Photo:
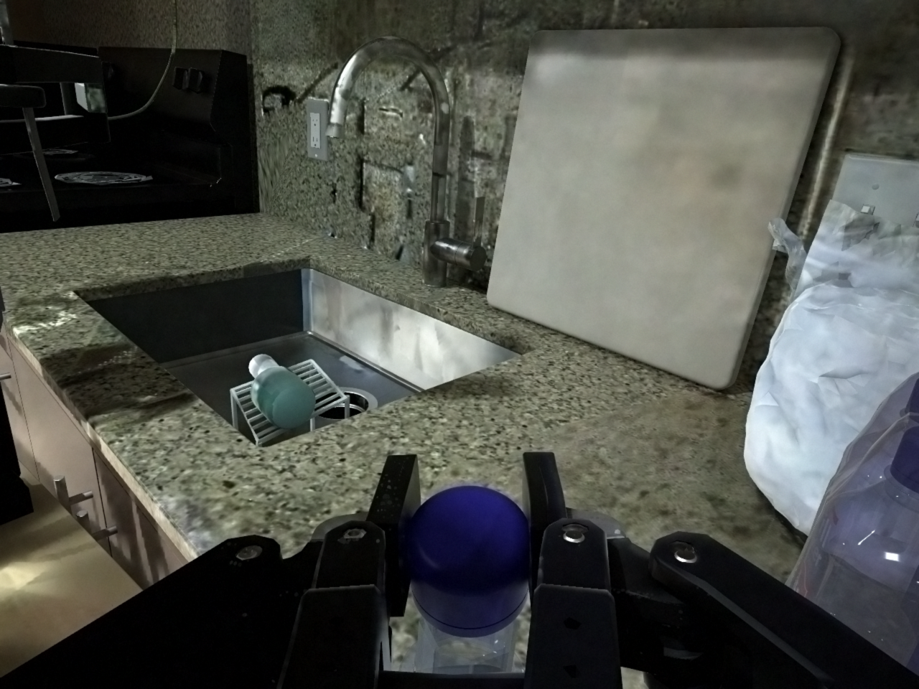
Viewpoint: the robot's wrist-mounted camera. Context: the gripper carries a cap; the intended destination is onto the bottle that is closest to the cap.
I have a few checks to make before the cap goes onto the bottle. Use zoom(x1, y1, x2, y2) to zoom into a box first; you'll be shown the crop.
zoom(330, 419, 600, 689)
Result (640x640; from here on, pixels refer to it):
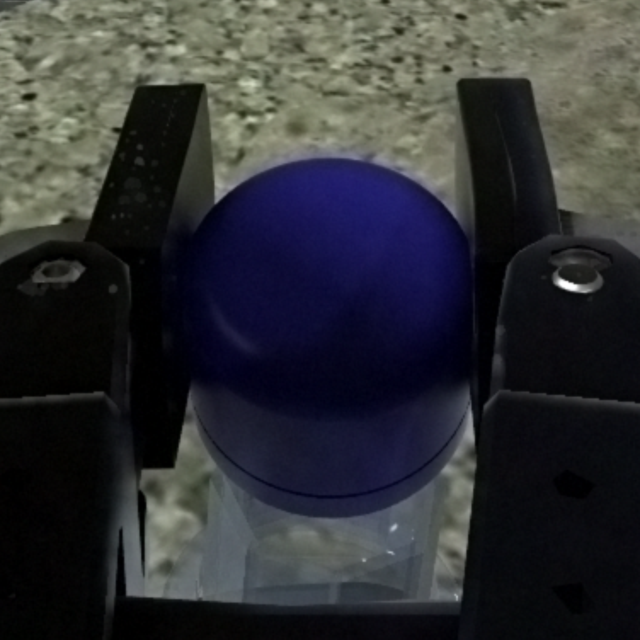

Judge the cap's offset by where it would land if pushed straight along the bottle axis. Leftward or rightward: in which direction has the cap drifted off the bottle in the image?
Leftward

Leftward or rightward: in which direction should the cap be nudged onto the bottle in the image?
Rightward

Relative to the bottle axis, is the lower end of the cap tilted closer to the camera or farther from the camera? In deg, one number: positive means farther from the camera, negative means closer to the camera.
14

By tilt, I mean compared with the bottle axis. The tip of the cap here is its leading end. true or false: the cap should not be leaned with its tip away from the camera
true

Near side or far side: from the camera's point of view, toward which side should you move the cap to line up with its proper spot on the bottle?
Near side

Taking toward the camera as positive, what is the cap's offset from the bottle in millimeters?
-7.3 mm

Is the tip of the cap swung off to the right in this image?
Yes.

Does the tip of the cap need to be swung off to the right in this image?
No.

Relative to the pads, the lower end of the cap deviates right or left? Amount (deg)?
left, 1 deg
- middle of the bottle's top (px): (329, 479)
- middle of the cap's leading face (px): (331, 382)
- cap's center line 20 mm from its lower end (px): (328, 262)
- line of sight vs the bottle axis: 43 deg
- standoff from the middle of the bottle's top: 0.0056 m
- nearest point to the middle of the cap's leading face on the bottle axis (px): (334, 437)
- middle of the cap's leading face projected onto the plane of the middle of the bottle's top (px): (326, 424)
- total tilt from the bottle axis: 15 deg
